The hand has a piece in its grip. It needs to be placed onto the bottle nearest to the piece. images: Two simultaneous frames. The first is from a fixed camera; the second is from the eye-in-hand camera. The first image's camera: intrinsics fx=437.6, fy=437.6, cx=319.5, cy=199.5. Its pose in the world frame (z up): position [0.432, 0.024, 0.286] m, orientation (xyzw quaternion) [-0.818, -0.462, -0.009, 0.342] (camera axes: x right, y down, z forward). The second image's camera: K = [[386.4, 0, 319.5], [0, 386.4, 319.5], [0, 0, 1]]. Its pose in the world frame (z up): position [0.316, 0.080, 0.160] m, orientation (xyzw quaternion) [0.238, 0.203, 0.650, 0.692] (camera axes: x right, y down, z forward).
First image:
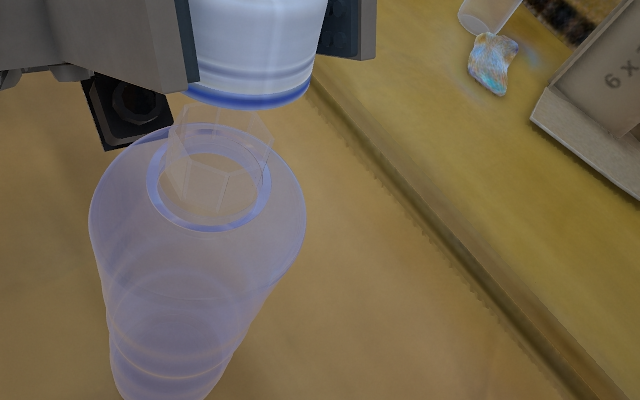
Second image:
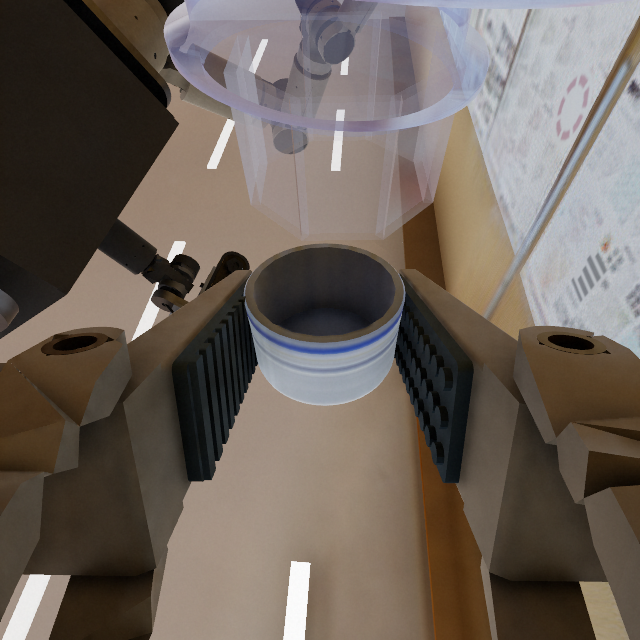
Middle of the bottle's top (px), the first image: [224, 135]
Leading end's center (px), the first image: [234, 65]
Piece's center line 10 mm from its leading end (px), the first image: [239, 21]
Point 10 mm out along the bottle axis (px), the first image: [231, 109]
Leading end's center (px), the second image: [324, 285]
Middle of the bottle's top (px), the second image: [341, 181]
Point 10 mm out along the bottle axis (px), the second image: [340, 232]
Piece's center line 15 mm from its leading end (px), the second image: [325, 335]
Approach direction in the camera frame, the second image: [-0.03, -0.59, -0.80]
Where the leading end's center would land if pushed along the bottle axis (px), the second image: [320, 174]
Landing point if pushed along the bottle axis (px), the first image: [217, 142]

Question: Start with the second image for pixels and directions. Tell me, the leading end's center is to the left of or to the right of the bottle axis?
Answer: Left

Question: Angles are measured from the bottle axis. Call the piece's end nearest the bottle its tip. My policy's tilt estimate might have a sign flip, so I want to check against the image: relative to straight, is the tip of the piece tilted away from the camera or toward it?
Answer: The tip is tilted away from the camera.

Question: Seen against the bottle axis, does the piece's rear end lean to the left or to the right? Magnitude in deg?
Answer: Left, 0.2°

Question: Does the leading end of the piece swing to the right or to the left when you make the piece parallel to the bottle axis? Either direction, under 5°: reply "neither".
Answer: neither

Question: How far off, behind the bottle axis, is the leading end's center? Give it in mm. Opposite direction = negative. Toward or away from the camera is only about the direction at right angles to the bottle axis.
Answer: 1.9

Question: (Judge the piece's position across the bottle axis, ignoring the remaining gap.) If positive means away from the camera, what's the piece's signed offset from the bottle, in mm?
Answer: +1.9 mm

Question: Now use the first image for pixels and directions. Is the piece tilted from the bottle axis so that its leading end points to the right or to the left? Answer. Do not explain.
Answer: Right

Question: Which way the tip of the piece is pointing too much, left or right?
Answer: It points too much to the right.
